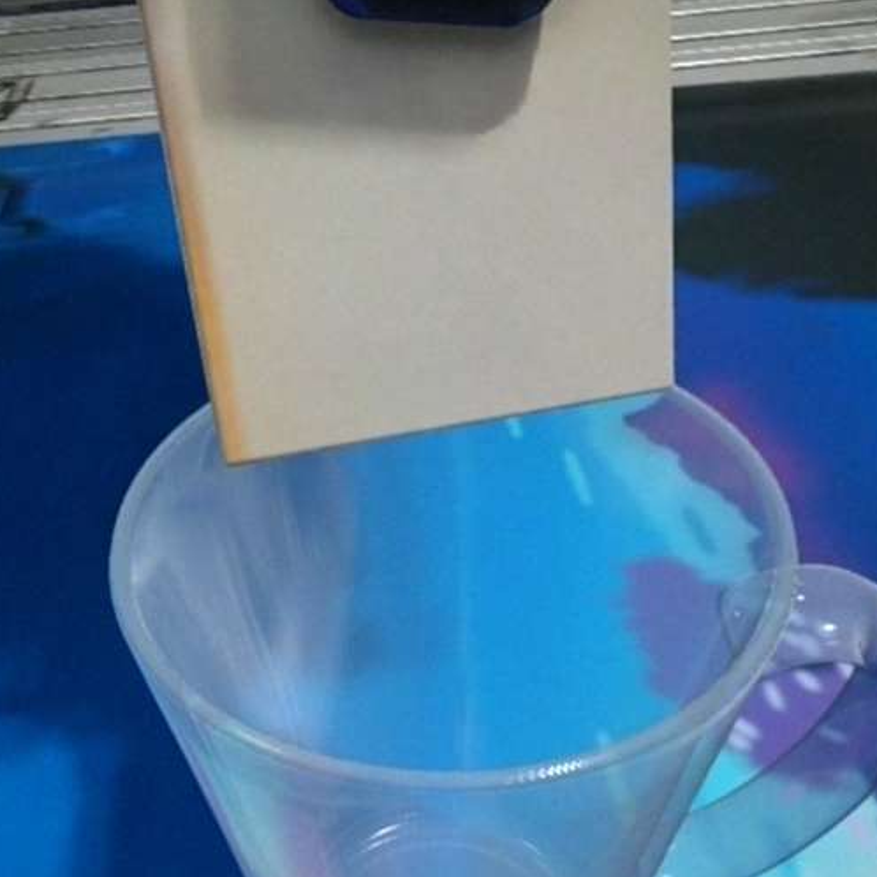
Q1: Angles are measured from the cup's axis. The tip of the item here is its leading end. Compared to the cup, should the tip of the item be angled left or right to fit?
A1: Left.
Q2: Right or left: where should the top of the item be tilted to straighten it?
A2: right
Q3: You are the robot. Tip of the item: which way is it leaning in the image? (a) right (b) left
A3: a
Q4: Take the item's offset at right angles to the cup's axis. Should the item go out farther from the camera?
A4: No
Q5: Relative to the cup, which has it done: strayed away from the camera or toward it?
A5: away
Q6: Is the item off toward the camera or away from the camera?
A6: away from the camera
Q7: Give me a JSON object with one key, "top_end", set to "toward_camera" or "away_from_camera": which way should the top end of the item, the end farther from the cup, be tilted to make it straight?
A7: {"top_end": "toward_camera"}
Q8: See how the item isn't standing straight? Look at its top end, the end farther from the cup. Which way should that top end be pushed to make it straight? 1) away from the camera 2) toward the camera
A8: 2
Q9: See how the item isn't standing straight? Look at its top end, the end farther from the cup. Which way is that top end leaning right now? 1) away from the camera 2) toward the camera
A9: 1
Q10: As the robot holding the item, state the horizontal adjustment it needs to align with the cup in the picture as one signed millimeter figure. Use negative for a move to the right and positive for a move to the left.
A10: -4.6 mm
